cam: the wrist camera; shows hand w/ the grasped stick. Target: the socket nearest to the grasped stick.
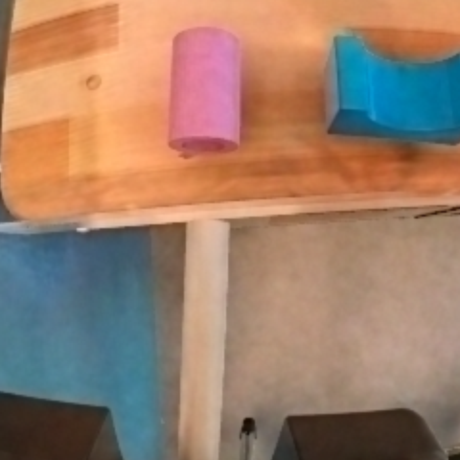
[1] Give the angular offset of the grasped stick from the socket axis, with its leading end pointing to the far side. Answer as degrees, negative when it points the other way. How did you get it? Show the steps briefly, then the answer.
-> If it were straight, the grasped stick would be seen about 86° from end-on
It's seen about 82° from end-on
Its rear end leans 86 - 82 = 4° to the near side, so its leading end points to the far side
So: 4
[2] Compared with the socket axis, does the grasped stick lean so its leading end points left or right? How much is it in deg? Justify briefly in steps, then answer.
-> Leading end at (208, 222)
50 mm back along its center line: (201, 362)
If it were straight, that would be at (203, 359)
The difference has a component of 1.0 px left
At about 2.78 px/mm, that's 1.0 / 2.78 = 0.4 mm
Its rear end leans asin(0.4 / 50) = 0° that way
So: 0°
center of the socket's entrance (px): (203, 146)
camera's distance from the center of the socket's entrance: 14.5 cm
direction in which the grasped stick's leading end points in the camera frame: [0.04, -1.00, 0.08]
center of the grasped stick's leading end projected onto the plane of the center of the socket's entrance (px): (210, 146)
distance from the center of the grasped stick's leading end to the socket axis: 2.6 mm
